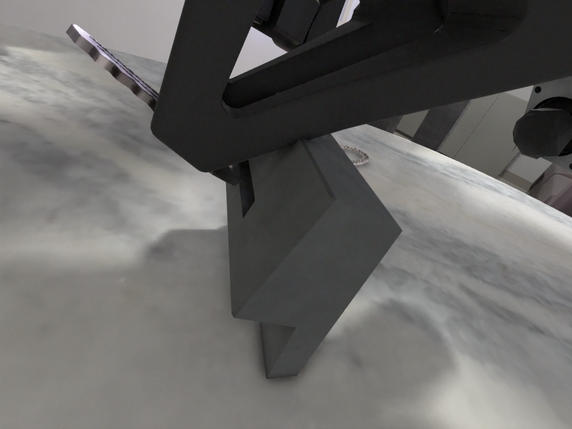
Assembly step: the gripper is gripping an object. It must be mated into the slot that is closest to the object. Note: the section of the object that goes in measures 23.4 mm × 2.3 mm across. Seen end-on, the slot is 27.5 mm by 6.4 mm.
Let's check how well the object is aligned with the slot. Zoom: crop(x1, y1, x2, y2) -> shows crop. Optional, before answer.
crop(40, 0, 340, 300)
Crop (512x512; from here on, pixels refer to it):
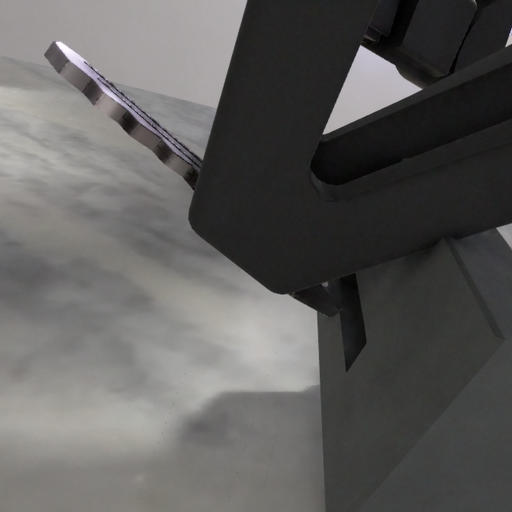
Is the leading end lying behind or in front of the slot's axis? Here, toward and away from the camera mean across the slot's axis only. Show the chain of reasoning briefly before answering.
Leading end at (338, 293), slot at (349, 306)
Gap along the axis ≈ 1.8 mm
Pushed straight in, it lands at (348, 297)
Its miss has a component of 5.0 px away from the viewer
Scale that way ≈ 1.82 px/mm
Offset = 5.0 / 1.82 = 2.7 mm
=> behind
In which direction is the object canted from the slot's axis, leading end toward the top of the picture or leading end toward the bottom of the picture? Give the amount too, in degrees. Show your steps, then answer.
Leading end at (338, 293)
30 mm back along its center line: (177, 154)
If it were straight, that would be at (146, 209)
The difference has a component of 61.3 px toward the top of the picture
At about 7.33 px/mm, that's 61.3 / 7.33 = 8.4 mm
Its back end leans asin(8.4 / 30) = 16° that way, so its leading end points toward the bottom of the picture
=> down, 16 deg
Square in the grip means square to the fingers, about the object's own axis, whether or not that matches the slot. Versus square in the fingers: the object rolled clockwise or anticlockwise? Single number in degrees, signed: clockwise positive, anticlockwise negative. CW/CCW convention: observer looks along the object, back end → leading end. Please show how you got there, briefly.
Across its leading end, its midline runs from (333, 297) to (343, 289)
Square in the fingers, that would run from (333, 297) to (343, 288)
So it's rolled about 2° clockwise
=> 2
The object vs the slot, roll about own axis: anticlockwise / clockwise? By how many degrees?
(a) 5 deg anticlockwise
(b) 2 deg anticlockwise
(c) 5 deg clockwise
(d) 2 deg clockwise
b
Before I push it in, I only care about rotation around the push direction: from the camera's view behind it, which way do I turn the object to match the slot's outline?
Clockwise
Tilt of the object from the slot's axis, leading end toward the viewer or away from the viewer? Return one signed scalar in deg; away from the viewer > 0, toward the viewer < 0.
7
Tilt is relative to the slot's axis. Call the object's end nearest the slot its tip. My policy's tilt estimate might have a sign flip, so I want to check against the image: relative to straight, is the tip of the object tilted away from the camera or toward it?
The tip is tilted away from the camera.
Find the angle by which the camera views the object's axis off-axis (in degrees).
68 deg
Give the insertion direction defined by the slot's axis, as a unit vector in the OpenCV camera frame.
[0.82, 0.32, 0.48]
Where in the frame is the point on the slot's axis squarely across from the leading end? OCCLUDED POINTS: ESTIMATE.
(339, 302)
